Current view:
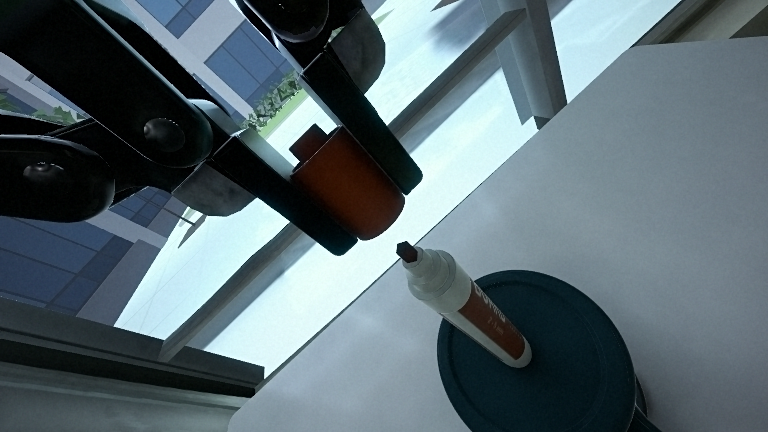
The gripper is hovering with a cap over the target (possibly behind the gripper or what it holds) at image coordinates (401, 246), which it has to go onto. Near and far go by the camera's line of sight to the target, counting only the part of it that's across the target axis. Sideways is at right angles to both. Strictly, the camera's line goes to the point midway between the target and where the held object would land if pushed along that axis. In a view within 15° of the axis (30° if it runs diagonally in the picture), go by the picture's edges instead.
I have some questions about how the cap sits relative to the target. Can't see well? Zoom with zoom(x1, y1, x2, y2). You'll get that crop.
zoom(300, 130, 450, 280)
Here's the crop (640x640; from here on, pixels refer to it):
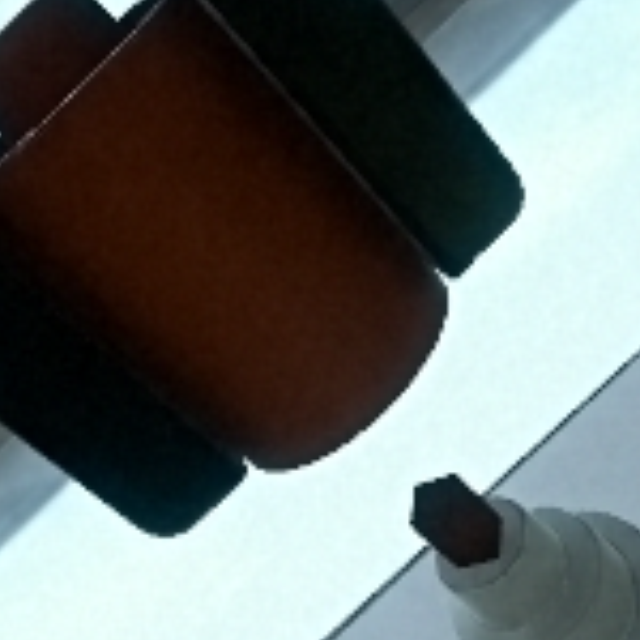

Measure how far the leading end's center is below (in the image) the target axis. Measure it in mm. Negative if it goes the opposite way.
-2.4

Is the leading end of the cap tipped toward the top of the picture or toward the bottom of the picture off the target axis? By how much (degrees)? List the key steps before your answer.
Leading end at x=345, y=369
30 mm back along its center line: x=8, y=27
If it were straight, that would be at x=6, y=45
The difference has a component of 16.9 px toward the top of the picture
At about 18.26 px/mm, that's 16.9 / 18.26 = 0.9 mm
Its tail end leans asin(0.9 / 30) = 2° that way, so its leading end points toward the bottom of the picture
Answer: down, 2°

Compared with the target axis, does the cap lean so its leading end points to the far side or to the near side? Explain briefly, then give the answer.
If it were straight, the cap would be seen about 55° from end-on
It's seen about 66° from end-on
Its tail end leans 66 - 55 = 11° to the far side, so its leading end points to the near side
Answer: near side

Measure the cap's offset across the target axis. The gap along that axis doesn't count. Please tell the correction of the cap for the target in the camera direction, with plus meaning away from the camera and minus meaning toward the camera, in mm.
-7.4 mm

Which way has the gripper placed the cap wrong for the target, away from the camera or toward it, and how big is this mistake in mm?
Away from the camera, 7.4 mm.

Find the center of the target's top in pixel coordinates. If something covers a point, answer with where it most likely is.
x=431, y=498

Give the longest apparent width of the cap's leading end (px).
268 px

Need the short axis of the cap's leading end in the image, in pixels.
110 px

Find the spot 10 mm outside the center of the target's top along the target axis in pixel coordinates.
x=342, y=417

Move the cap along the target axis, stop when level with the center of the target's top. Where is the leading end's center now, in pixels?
x=403, y=425
